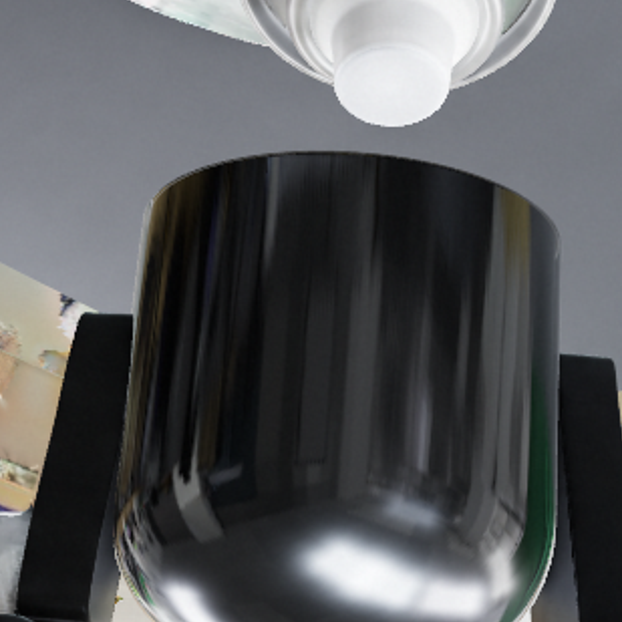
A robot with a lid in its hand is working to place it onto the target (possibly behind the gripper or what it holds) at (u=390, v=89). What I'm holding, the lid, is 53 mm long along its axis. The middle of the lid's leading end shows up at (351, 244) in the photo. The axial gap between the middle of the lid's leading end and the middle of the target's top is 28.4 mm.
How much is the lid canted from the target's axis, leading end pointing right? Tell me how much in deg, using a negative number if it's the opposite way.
0.7
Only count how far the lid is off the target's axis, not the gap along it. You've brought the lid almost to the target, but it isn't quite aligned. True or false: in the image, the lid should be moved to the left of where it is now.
False
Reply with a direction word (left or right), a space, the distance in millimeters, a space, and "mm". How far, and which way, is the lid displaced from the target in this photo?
left 4.2 mm
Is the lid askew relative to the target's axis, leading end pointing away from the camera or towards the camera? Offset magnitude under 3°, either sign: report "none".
Towards
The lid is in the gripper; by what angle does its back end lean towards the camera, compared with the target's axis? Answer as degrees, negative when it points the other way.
-15.0
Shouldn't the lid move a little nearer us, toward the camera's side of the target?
No
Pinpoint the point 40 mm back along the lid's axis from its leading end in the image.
(328, 562)
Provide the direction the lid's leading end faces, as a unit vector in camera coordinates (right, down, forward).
[0.07, -0.94, 0.32]
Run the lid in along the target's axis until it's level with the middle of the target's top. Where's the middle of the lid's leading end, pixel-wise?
(361, 84)
